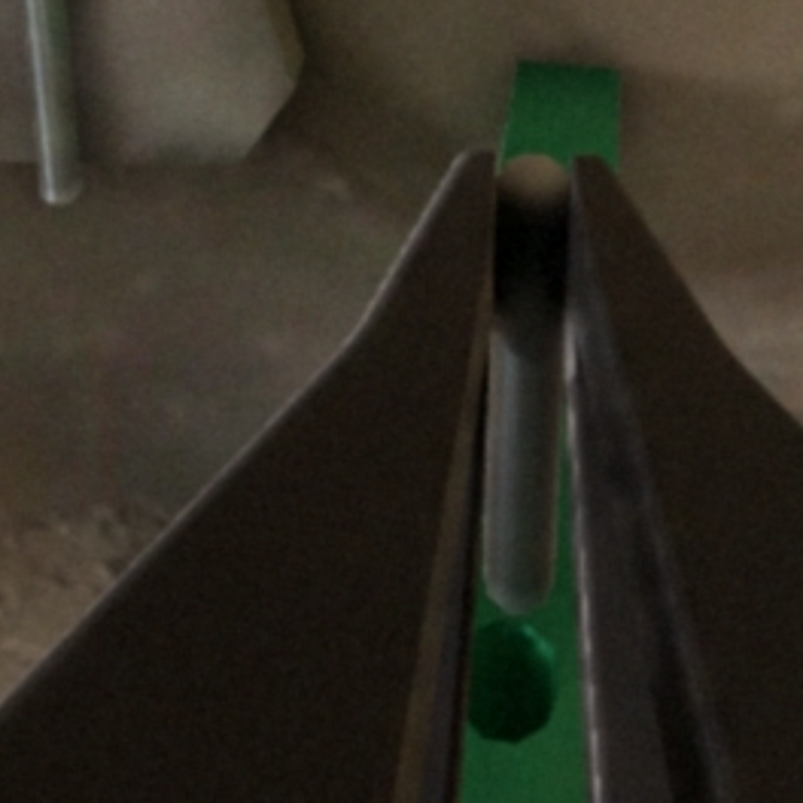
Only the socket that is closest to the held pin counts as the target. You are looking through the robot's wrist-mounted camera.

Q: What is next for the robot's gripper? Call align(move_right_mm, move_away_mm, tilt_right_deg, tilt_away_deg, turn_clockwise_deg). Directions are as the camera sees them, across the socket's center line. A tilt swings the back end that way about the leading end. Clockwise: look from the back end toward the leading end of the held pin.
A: align(-0.9, -3.1, 0, 1, 0)
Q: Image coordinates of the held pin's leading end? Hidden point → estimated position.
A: x=518, y=586
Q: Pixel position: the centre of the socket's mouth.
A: x=505, y=679
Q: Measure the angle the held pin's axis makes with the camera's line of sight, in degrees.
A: 33
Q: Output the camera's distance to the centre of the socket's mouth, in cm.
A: 15.9 cm
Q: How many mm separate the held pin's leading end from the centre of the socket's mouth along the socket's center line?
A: 10 mm
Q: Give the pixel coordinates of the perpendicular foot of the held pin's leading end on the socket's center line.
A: x=508, y=616
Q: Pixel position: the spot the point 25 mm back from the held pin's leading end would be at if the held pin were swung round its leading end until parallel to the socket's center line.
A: x=526, y=408
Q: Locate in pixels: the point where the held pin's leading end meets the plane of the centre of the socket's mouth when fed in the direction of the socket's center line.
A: x=515, y=647
